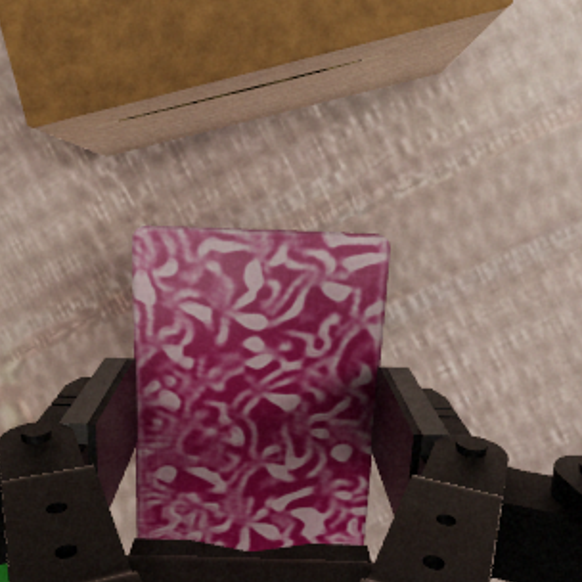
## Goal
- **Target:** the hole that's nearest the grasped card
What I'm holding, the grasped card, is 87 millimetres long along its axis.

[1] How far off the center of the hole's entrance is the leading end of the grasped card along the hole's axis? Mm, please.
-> 32 mm
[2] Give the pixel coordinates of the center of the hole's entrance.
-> (239, 91)
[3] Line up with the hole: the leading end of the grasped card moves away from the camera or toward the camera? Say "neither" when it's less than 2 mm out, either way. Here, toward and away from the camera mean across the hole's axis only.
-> Away
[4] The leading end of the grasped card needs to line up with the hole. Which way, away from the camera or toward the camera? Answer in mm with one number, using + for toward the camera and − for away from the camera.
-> -13
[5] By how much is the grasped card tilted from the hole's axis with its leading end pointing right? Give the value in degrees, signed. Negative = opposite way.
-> 15
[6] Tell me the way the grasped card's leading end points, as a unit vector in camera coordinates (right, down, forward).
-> [0.04, -0.96, -0.26]
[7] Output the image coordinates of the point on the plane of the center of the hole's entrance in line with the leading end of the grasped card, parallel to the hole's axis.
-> (226, 81)
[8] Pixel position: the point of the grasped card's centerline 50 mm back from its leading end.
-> (254, 436)
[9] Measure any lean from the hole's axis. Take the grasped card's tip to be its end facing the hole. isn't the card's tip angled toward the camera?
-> yes
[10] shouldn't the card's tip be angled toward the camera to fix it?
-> no
